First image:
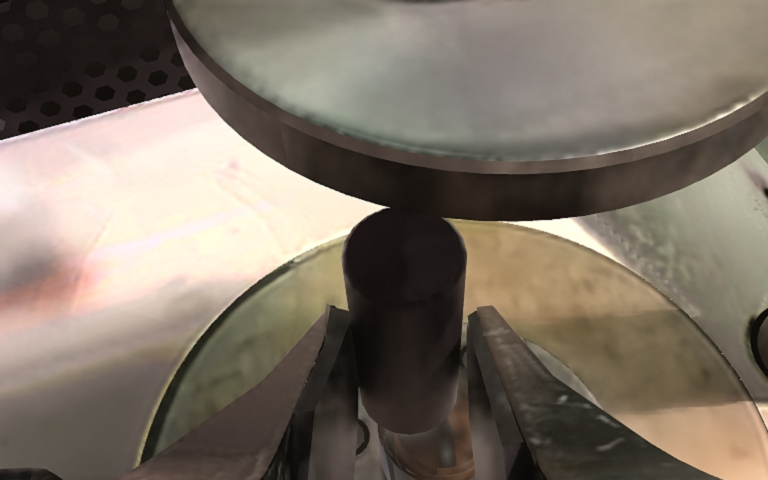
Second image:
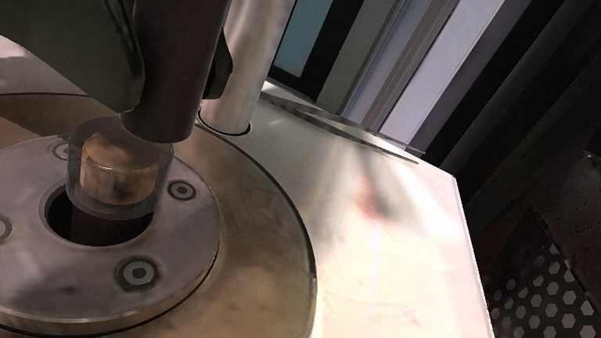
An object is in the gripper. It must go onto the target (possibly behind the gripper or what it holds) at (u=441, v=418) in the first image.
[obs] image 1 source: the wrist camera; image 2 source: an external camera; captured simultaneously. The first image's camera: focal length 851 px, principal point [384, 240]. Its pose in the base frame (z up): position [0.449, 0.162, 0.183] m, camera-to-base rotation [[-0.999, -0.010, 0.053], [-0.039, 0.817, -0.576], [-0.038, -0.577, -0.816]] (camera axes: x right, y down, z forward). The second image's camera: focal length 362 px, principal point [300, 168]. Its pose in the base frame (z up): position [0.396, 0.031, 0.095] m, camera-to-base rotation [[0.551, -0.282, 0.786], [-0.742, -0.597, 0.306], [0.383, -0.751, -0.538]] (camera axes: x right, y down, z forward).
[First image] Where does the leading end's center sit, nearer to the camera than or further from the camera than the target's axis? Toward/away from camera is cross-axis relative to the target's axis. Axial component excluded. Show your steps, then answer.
The first image: leading end at [408, 390], target at [441, 418]
The second image: leading end at [156, 123], target at [125, 140]
Let g be the gap along the axis, d the offset away from the first image's camera, and s the offset to the right in the first image
s ≈ -6.2 mm
In the first image it looks 4.7 mm out along the axis: 0.4 g + 0.92 d + 0.04 s = 4.7
In the second image it looks 5.6 mm out along the axis: 0.8 g - 0.47 d - 0.36 s = 5.6
Solving: g = 5.9 mm, d = 2.8 mm
Final answer: further
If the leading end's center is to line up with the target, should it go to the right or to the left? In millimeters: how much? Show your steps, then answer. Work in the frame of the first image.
Leading end at [408, 390], target at [441, 418]
Gap along the axis ≈ 5.8 mm
Pushed straight on, it lands at [409, 403]
Its miss has a component of 32.9 px to the left
Scale that way ≈ 5.3 px/mm
Offset = 32.9 / 5.3 = 6.2 mm
Final answer: 6.2 mm right
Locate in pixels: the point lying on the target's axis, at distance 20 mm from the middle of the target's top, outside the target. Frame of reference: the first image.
[444, 370]
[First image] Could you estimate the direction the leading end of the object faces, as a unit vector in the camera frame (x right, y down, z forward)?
[0.04, 0.58, 0.81]
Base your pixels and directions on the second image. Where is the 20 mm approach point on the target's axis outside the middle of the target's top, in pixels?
[136, 70]
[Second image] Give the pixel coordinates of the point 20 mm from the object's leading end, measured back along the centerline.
[172, 52]
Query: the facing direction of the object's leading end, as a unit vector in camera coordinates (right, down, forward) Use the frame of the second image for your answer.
[-0.39, 0.75, 0.54]
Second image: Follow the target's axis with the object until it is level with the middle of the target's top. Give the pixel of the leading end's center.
[153, 141]
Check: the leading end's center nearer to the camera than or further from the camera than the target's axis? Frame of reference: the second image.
further
